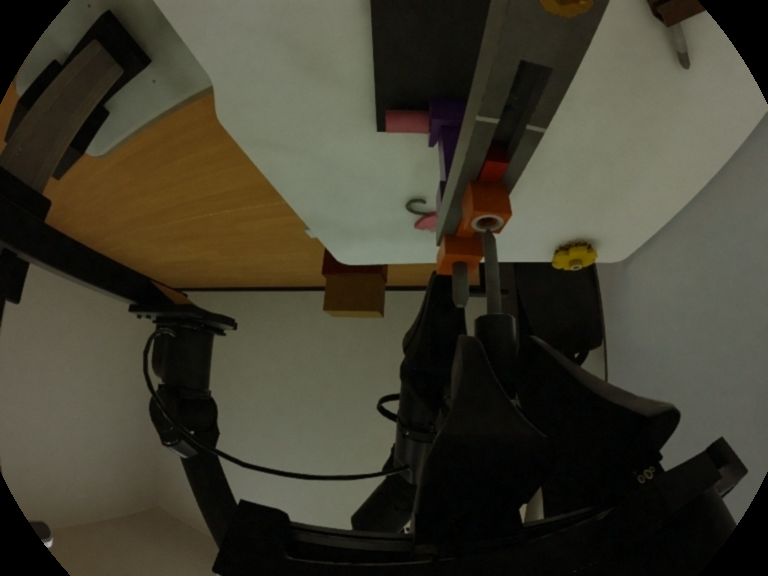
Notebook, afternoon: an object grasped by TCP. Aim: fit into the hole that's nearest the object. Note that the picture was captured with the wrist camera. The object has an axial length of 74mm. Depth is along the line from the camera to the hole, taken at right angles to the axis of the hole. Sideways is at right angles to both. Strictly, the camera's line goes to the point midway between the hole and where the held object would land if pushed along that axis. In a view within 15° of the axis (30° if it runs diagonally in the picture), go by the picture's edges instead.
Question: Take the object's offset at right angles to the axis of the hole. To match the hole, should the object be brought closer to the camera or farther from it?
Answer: Closer
